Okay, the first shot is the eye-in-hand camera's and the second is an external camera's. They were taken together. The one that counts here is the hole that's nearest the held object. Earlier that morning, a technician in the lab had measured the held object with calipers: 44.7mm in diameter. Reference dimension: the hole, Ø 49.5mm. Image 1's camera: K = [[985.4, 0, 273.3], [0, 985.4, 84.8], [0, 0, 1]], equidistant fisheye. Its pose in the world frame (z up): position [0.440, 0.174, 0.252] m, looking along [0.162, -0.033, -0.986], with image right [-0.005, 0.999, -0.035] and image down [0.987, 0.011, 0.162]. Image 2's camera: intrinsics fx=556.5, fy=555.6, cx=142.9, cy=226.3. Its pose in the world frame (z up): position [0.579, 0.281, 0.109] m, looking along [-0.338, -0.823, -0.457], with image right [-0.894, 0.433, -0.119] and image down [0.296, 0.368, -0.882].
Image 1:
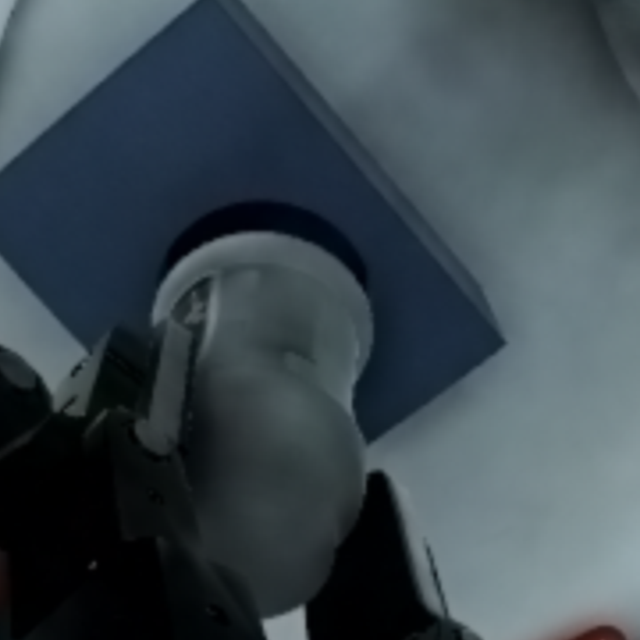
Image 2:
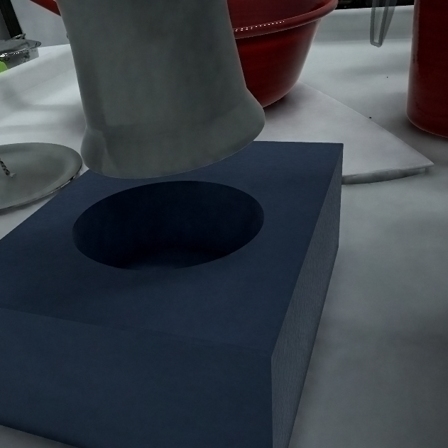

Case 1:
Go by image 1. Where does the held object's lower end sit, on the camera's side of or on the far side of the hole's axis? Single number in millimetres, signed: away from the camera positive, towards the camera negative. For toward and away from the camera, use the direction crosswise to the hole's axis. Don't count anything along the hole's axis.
-3.6
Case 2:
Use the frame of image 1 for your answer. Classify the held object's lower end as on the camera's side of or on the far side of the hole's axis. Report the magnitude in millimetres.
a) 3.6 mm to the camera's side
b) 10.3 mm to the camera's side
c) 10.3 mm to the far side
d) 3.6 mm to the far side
a
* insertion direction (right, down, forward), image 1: [0.03, -0.16, 0.99]
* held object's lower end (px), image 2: [172, 137]
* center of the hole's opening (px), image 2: [166, 219]
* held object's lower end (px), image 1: [262, 329]
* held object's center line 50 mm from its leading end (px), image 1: [245, 481]
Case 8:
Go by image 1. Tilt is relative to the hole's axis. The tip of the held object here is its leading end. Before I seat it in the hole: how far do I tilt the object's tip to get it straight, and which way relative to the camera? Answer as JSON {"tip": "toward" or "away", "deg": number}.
{"tip": "away", "deg": 6.4}
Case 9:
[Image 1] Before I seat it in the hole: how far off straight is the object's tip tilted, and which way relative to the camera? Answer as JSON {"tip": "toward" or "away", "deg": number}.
{"tip": "toward", "deg": 6.4}
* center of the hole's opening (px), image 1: [262, 305]
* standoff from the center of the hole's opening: 21.5 mm
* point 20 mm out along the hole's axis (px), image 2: [158, 146]
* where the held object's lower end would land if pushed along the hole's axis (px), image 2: [179, 216]
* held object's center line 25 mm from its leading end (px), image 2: [149, 32]
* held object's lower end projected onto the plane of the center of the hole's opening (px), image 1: [266, 291]
